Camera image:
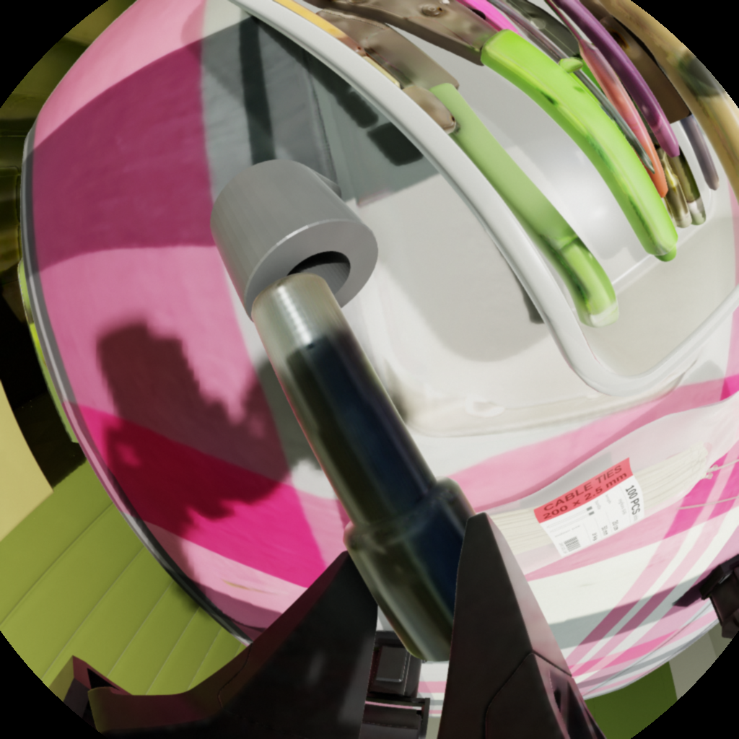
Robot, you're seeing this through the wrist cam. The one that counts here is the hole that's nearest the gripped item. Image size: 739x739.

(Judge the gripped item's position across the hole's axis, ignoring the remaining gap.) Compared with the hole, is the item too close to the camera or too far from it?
Too close
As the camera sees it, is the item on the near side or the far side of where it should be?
the near side
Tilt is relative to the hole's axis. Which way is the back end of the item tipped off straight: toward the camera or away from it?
The back end is tipped away from the camera.
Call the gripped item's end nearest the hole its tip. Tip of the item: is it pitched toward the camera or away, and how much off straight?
Toward, 7°
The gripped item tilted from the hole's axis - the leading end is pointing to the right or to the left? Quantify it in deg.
Right, 5°
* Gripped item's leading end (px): (287, 296)
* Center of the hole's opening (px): (316, 282)
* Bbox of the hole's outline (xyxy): [279, 251, 350, 310]
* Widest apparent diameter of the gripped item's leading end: 81 px
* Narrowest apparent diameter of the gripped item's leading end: 38 px
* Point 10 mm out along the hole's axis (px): (333, 307)
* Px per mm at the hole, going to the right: 3.6
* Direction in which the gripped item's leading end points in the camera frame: [-0.47, -0.87, 0.17]
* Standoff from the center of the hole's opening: 2.9 mm
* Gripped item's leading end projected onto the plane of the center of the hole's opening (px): (282, 289)
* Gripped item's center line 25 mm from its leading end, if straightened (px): (335, 375)
